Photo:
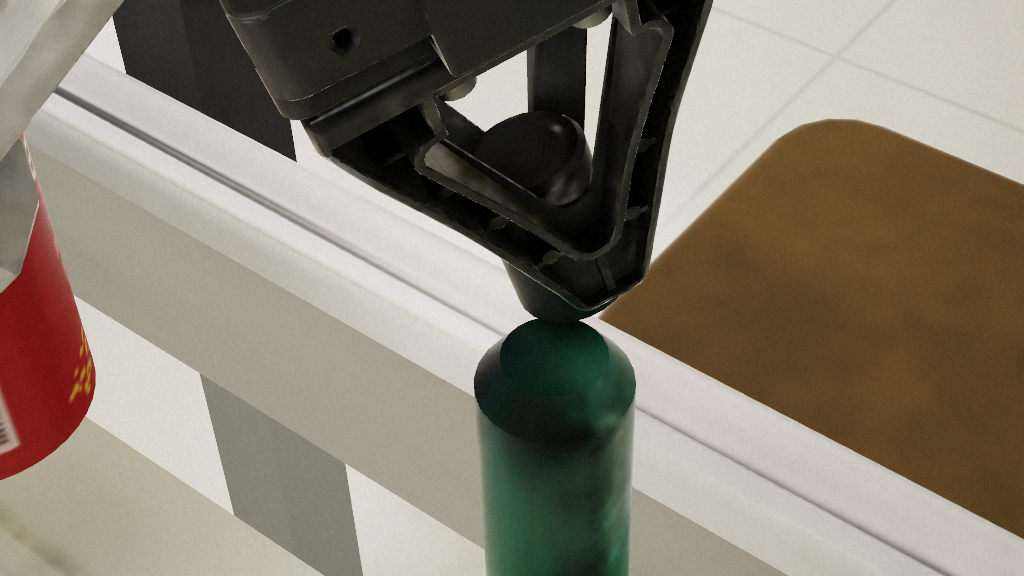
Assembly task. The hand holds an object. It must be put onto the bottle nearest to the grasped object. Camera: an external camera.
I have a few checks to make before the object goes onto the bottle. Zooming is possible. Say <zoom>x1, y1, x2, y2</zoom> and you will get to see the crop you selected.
<zoom>380, 90, 850, 560</zoom>
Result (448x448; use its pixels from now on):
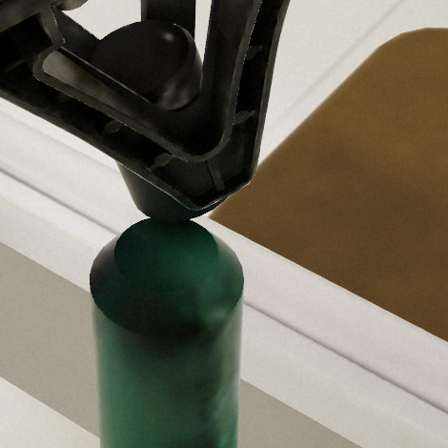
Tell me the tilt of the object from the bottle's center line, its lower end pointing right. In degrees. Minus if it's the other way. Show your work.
Lower end at (184, 179)
30 mm back along its center line: (138, 63)
If it were straight, that would be at (184, 54)
The difference has a component of 46.6 px left
At about 5.78 px/mm, that's 46.6 / 5.78 = 8.1 mm
Its top leans asin(8.1 / 30) = 16° that way, so its lower end points right
Final answer: 16
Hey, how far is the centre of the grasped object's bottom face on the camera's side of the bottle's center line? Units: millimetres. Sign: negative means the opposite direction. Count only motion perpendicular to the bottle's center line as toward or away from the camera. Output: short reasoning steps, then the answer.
Lower end at (184, 179), bottle at (166, 253)
Gap along the axis ≈ 3.7 mm
Pushed straight on, it lands at (184, 193)
Its miss has a component of 60.0 px farther from the camera
Scale that way ≈ 3.9 px/mm
Offset = 60.0 / 3.9 = 15.4 mm
Final answer: -15.4
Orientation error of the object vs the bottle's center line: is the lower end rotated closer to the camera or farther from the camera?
farther
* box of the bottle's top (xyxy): [110, 213, 221, 294]
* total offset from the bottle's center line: 15.8 mm
